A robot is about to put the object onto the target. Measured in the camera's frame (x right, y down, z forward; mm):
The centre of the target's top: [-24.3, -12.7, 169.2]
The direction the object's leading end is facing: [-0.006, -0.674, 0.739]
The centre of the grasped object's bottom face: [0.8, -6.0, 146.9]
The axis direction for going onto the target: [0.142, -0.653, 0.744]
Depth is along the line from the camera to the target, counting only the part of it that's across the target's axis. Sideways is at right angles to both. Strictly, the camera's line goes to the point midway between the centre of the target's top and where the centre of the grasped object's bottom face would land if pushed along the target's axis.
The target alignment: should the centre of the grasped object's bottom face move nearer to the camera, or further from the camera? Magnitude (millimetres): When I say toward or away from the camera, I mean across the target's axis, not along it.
further, 17.4 mm
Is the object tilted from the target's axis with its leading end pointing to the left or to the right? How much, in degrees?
left, 8 degrees
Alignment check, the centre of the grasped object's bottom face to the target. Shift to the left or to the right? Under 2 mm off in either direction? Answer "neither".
left
